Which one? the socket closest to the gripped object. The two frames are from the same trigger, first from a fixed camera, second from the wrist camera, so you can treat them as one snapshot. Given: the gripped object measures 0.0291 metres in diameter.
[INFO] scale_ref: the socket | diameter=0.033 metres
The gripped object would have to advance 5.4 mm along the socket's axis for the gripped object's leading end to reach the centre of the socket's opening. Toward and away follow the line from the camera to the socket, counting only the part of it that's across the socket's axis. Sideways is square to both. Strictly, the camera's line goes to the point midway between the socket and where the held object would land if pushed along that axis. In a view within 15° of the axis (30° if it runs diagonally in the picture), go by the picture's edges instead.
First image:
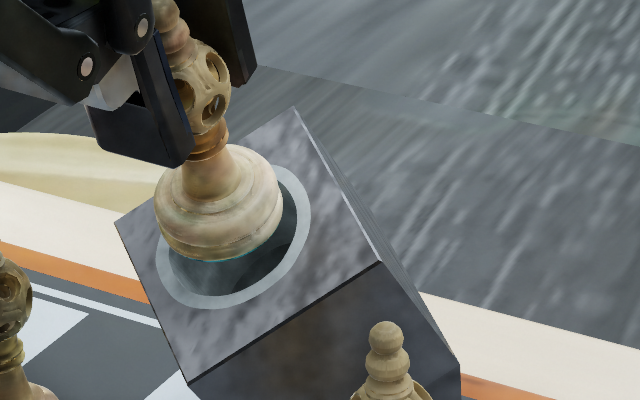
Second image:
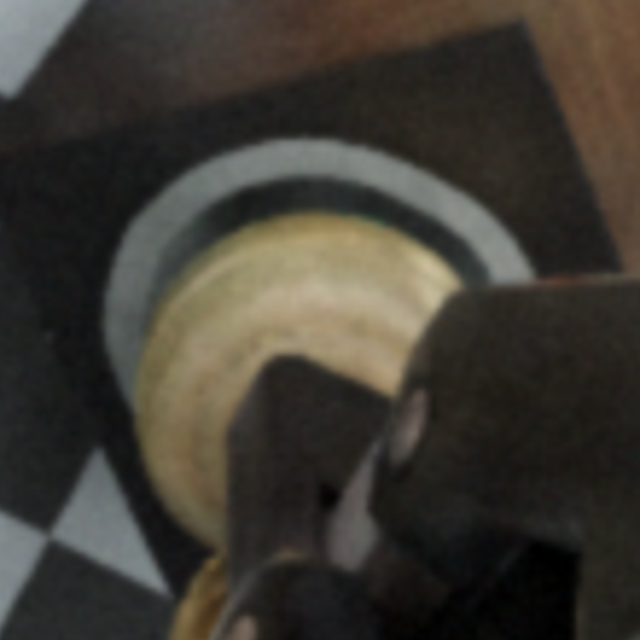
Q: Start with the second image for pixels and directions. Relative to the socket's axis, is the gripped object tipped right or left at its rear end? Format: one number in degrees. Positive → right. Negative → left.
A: 11
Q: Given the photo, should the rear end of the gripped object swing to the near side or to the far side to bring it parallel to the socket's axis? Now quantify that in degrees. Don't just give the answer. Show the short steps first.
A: Leading end at [315, 364]
10 mm back along its center line: [316, 422]
If it were straight, that would be at [285, 432]
The difference has a component of 18.5 px to the near side
At about 10.21 px/mm, that's 18.5 / 10.21 = 1.8 mm
Its rear end leans asin(1.8 / 10) = 10° that way, so its leading end points to the far side
=> far side, 10 degrees
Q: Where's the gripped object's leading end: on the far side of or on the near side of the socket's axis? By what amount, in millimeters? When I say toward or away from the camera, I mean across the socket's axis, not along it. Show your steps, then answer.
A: The second image: leading end at [315, 364], socket at [327, 345]
The first image: leading end at [222, 216], socket at [232, 234]
Let g be the gap along the axis, d the offset away from the second image's camera, and s the offset to the right in the second image
s ≈ -0.4 mm
In the second image it looks 1.8 mm out along the axis: 0.58 g + 0.82 d = 1.8
In the first image it looks 4.5 mm out along the axis: 0.68 g - 0.46 d - 0.58 s = 4.5
Solving: g = 5.2 mm, d = -1.5 mm
=> near side, 1.5 mm
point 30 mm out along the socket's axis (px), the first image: [173, 164]
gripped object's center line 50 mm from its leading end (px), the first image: [175, 64]
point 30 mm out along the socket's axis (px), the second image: [236, 559]
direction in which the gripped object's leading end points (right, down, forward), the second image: [-0.08, -0.28, 0.96]
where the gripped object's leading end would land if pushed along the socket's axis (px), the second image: [329, 330]
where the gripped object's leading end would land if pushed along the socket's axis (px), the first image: [233, 228]
